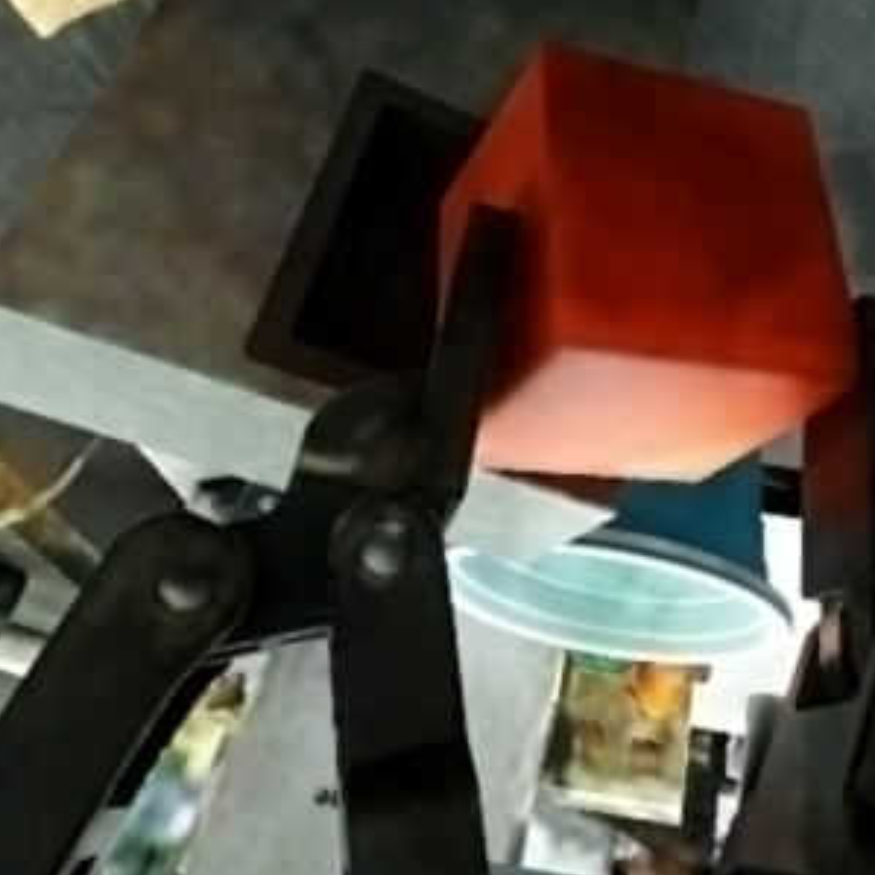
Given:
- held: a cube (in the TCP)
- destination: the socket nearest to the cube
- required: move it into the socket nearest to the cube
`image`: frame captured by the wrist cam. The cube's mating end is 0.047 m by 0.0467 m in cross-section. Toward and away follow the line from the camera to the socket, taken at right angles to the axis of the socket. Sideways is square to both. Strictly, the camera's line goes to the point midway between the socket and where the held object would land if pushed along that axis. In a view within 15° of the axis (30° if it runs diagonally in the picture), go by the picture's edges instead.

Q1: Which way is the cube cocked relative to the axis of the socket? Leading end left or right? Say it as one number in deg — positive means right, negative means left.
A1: 1
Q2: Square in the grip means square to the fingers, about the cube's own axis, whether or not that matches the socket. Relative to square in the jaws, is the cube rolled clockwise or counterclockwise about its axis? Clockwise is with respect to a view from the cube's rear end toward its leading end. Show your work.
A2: Across its leading end, its midline runs from (435, 324) to (683, 354)
Square in the fingers, that would run from (438, 299) to (684, 378)
So it's rolled about 11° counterclockwise
Answer: Counterclockwise
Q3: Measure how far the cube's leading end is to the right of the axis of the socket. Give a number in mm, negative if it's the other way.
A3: 21.2
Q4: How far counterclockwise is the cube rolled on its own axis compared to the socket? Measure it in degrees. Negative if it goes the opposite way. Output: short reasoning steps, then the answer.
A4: Across its leading end, its midline runs from (435, 324) to (683, 354)
Matched to the socket, that would run from (440, 292) to (683, 385)
So it's rolled about 14° counterclockwise
Answer: 14
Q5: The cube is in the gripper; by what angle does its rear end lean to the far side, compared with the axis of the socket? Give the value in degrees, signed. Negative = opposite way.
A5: 0
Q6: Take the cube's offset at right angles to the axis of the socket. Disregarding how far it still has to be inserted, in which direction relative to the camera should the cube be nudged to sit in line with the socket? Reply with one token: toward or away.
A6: away
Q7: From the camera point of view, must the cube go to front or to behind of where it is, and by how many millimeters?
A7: To behind, 2.9 mm
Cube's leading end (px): (566, 340)
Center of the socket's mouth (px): (474, 262)
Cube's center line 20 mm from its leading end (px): (618, 291)
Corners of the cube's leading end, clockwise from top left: (438, 201), (670, 242), (698, 484), (432, 467)
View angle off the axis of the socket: 33°
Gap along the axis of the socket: 6.9 mm
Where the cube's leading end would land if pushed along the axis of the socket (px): (550, 354)
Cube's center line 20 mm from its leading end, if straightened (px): (619, 293)
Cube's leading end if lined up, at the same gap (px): (488, 245)
